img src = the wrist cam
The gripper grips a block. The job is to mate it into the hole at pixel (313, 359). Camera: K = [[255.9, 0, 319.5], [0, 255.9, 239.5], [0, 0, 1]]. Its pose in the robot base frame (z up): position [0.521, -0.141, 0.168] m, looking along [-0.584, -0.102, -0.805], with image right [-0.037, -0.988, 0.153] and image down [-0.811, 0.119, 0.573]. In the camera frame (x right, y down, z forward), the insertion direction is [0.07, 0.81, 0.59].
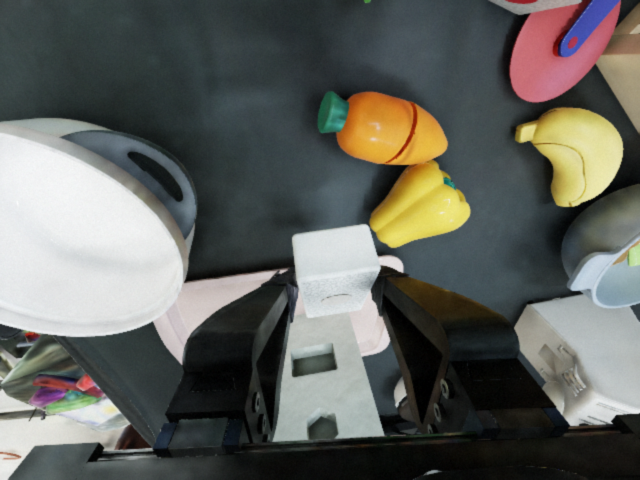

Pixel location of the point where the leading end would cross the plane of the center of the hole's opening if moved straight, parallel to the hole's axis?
[335, 355]
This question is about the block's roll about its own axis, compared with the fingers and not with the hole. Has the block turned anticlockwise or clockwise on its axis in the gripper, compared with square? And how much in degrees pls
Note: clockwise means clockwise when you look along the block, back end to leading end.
anticlockwise, 6°
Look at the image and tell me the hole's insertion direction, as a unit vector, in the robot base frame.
[-1.00, -0.03, 0.00]
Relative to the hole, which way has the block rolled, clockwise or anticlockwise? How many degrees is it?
clockwise, 1°
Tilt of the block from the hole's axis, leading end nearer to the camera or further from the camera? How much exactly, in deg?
further, 25°
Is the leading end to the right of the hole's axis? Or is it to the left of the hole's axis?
right
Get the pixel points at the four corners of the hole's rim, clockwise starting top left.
[290, 349], [332, 342], [337, 369], [292, 377]
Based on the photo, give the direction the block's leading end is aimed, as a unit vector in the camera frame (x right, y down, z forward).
[0.03, 0.48, 0.87]
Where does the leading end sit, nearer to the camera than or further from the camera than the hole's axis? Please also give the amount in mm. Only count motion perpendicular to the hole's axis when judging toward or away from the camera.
further, 0.8 mm
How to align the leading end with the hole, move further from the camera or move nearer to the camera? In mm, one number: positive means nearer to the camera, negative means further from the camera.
0.8
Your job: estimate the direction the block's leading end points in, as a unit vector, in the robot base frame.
[-0.90, -0.06, -0.42]
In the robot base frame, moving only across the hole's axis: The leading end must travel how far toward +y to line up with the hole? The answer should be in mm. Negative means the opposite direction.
18.8
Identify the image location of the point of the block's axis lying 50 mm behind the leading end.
[332, 268]
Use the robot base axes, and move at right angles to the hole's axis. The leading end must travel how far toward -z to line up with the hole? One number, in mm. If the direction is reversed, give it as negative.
0.3
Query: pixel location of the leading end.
[331, 297]
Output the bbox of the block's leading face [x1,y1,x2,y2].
[303, 277, 360, 318]
